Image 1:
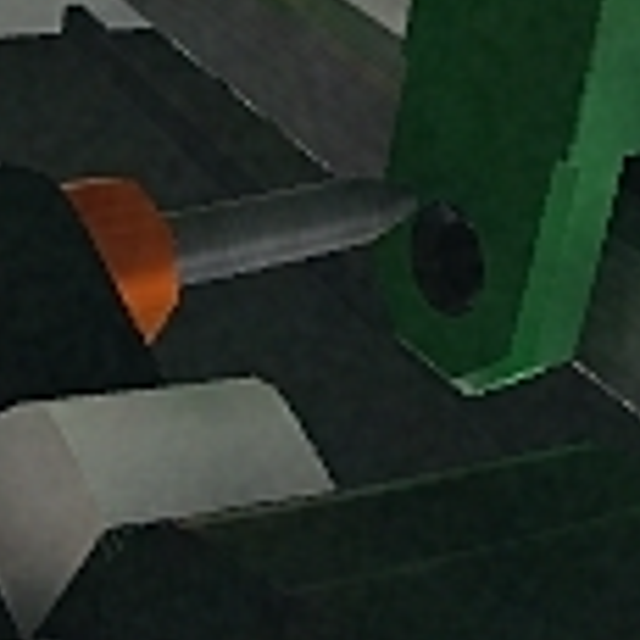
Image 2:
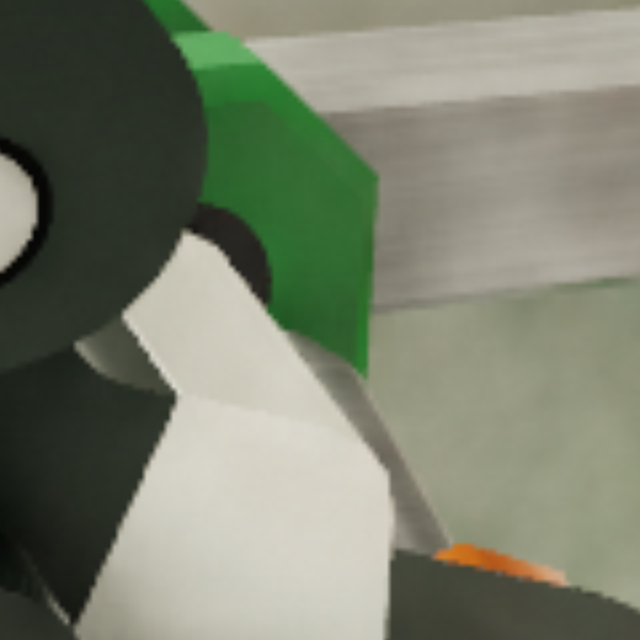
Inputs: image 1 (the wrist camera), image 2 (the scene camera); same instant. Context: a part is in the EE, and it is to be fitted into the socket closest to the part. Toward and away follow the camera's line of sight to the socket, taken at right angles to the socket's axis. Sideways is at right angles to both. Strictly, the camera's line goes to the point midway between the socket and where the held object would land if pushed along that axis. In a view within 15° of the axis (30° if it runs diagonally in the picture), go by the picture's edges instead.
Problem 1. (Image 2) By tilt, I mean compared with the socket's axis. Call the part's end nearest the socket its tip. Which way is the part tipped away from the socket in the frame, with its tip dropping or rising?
rising

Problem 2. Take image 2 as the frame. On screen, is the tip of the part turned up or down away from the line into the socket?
up

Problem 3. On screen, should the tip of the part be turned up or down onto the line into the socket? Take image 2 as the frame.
down

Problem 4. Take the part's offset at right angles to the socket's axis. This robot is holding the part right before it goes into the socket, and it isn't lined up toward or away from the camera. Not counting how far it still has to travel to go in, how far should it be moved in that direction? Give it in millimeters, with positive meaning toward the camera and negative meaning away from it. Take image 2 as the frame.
+6.4 mm

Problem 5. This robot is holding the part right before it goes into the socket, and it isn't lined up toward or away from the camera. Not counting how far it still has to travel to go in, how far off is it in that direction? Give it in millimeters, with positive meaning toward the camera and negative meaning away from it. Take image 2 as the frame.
-6.4 mm

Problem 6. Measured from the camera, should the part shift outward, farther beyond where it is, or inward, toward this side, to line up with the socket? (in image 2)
Inward
